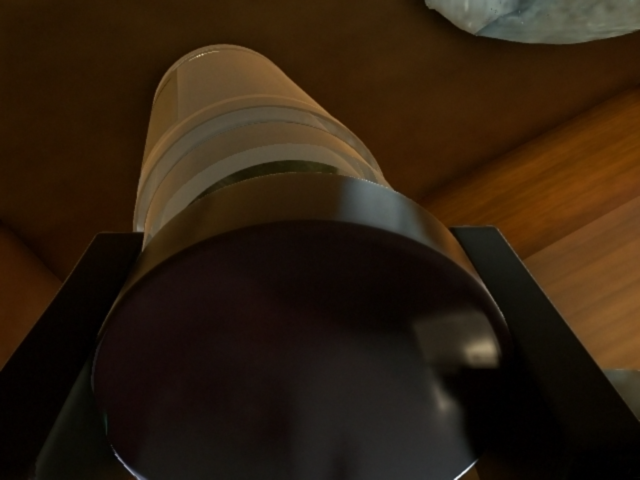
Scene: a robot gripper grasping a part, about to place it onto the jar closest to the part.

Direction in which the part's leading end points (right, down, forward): [-0.05, -0.48, 0.87]

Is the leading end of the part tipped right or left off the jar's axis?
Right

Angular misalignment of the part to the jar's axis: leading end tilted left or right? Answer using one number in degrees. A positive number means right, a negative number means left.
12

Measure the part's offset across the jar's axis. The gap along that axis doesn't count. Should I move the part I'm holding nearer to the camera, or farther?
I should move it nearer.

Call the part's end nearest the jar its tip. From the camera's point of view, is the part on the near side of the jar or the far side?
The far side.
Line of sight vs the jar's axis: 36 degrees
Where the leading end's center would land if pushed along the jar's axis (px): [288, 292]
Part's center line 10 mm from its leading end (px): [306, 397]
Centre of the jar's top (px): [286, 277]

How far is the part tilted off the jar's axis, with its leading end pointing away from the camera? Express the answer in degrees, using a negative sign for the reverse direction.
4

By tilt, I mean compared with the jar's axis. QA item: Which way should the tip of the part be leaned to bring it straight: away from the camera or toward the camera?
The tip should be leaned 4° toward the camera.
